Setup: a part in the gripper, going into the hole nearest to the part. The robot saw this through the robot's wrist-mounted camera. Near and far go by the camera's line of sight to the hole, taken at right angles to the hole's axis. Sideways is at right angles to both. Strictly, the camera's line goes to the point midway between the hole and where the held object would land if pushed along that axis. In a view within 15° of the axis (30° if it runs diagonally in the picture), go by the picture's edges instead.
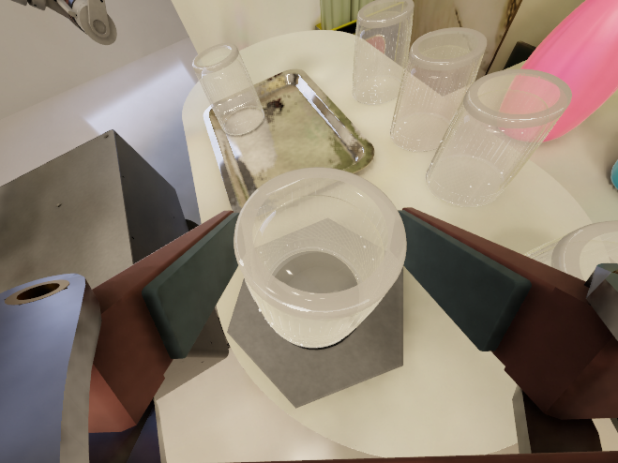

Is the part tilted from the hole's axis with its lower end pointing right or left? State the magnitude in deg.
9° left
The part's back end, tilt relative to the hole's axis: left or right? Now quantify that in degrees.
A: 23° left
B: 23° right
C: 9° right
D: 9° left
C
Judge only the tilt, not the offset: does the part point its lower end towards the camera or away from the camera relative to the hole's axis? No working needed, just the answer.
away
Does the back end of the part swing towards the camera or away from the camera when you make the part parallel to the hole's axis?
away
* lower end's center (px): [312, 292]
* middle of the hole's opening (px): [314, 296]
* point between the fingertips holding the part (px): [317, 226]
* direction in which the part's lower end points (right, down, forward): [-0.01, 0.41, 0.91]
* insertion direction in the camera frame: [0.18, 0.41, 0.89]
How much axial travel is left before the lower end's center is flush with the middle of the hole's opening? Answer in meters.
Unclear from this far: roughly 0.0040 to 0.0230 m. A closer look would settle it.
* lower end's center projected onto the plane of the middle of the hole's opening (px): [314, 296]
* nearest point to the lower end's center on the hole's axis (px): [312, 293]
